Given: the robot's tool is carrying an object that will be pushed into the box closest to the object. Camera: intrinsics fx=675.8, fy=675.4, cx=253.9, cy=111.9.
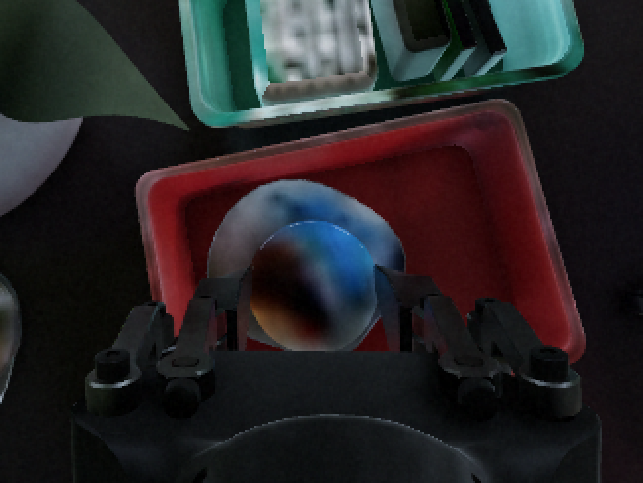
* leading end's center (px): [305, 265]
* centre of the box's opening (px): [350, 262]
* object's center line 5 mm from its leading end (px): [305, 266]
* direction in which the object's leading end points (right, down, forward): [0.07, 0.20, 0.98]
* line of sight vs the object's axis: 1°

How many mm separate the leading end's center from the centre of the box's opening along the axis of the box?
Unclear when looking along the axis: probably 0 to 20 mm. A side view would help.
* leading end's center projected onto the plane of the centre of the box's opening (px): [305, 265]

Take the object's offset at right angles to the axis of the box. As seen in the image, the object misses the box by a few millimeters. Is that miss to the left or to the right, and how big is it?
To the left, 16 mm

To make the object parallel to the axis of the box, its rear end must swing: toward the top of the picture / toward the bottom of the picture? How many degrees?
Unclear from this view: probably between 23° up and 10° down. A closer look or another angle would help.

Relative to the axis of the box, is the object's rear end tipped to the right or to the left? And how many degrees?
Hard to tell from this view: probably between 14° left and 20° right. A closer look or another angle would help.
